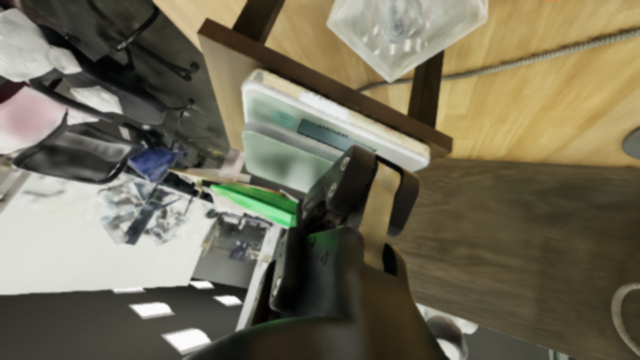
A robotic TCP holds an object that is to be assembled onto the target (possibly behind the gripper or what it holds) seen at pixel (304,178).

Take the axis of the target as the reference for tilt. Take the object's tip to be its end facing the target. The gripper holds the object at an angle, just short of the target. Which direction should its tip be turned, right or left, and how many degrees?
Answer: Left, 6 degrees
